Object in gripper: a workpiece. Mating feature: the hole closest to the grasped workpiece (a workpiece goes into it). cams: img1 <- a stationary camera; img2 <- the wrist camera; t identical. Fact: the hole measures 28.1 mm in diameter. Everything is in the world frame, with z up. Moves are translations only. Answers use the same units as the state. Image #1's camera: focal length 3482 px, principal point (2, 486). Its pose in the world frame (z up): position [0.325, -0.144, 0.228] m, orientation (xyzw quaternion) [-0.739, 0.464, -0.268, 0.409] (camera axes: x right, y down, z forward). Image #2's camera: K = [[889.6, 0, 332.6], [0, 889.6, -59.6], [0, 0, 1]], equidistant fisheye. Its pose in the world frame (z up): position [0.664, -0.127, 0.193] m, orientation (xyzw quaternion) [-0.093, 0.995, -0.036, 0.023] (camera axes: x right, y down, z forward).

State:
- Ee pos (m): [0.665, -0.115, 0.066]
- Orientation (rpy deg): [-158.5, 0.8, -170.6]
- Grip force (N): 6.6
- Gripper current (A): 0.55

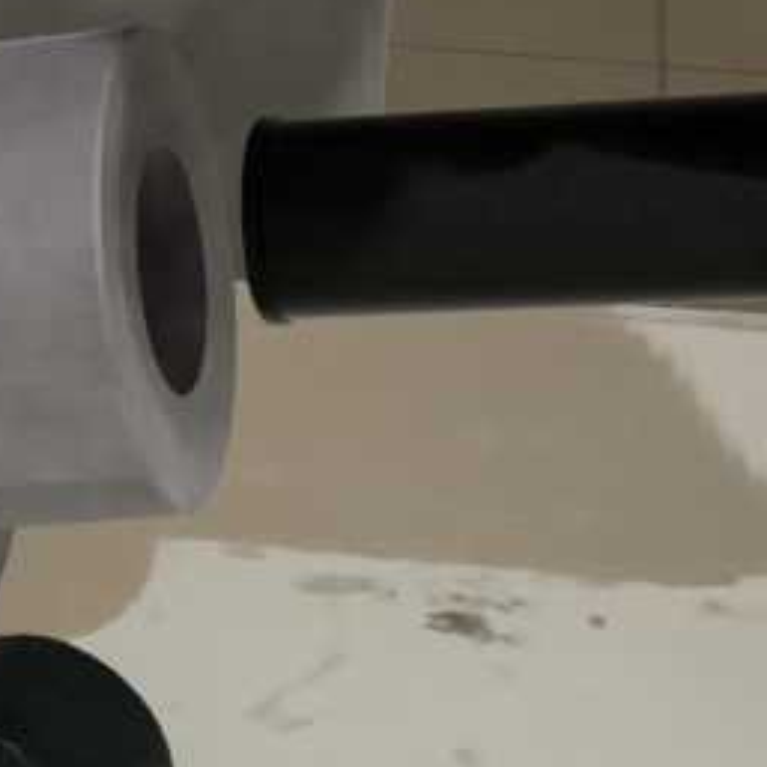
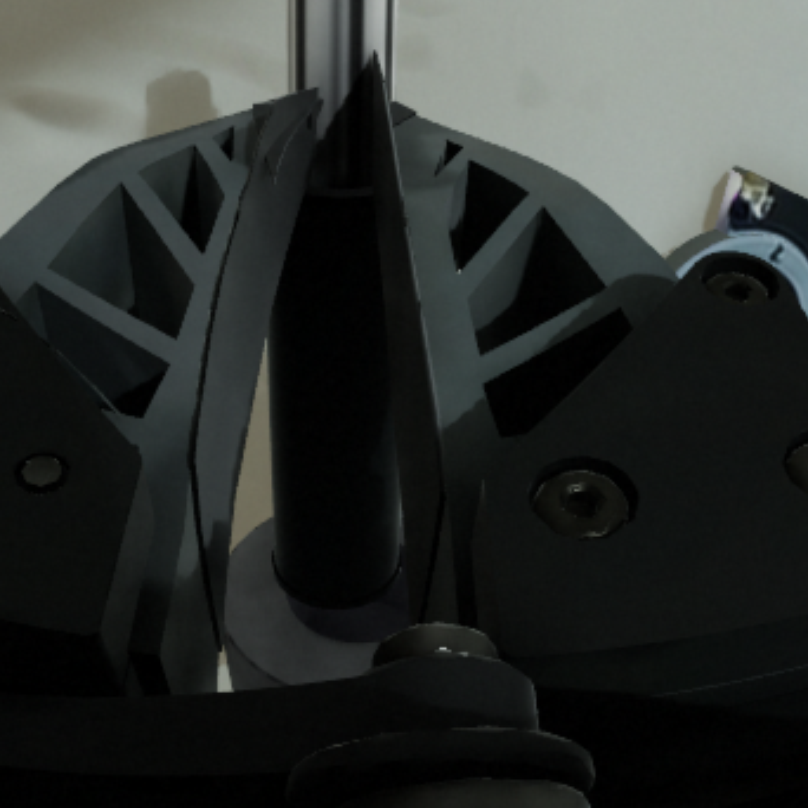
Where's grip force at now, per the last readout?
6.6 N

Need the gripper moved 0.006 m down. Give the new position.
[0.665, -0.115, 0.060]

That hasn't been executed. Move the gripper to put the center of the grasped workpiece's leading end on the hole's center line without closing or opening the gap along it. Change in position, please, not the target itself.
[-0.004, -0.002, -0.003]
